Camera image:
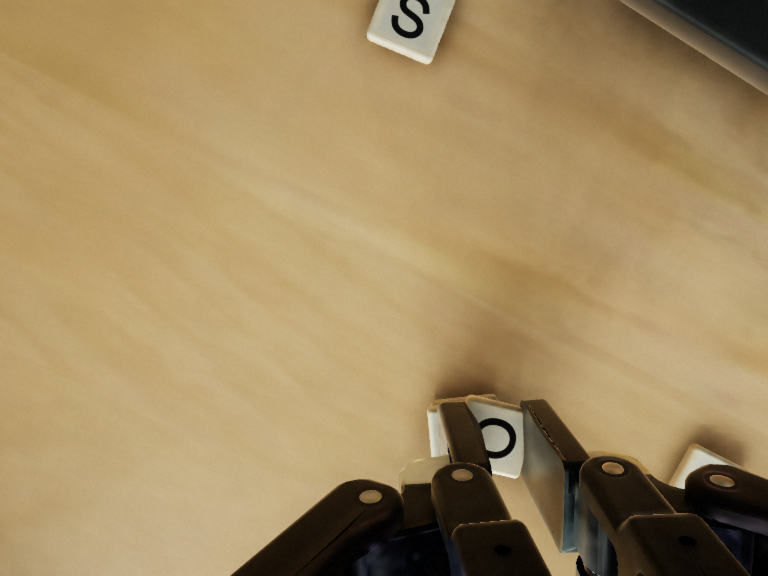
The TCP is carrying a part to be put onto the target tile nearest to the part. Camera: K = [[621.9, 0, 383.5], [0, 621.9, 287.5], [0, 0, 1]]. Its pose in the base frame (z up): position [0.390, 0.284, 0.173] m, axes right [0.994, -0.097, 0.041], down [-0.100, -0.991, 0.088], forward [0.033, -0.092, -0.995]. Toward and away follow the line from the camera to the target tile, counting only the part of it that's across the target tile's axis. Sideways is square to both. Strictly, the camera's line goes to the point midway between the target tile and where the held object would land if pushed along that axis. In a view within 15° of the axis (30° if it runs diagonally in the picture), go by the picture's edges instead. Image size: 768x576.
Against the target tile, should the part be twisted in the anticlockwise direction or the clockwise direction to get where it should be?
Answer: anticlockwise

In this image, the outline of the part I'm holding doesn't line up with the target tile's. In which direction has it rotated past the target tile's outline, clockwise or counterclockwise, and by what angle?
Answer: Clockwise, 19.8°.

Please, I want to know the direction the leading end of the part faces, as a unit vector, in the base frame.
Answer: [0.01, -0.03, -1.00]

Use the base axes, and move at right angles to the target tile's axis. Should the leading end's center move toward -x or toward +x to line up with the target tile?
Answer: -x

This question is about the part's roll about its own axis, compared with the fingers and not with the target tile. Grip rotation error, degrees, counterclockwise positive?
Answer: -16.2°

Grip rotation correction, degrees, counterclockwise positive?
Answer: +16.2°

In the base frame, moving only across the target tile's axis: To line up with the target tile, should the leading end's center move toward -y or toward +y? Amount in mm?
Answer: 1.5 mm -y

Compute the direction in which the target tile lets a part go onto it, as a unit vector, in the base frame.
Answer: [0.00, 0.00, -1.00]

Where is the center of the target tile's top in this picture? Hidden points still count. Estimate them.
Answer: (465, 439)

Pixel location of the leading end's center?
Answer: (491, 434)

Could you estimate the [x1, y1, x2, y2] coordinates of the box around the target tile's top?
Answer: [427, 402, 502, 476]

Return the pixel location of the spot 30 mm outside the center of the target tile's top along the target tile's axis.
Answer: (488, 483)

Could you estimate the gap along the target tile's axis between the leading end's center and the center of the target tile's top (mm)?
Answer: 1.9

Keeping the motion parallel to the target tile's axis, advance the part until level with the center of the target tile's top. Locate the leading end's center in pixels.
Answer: (489, 431)
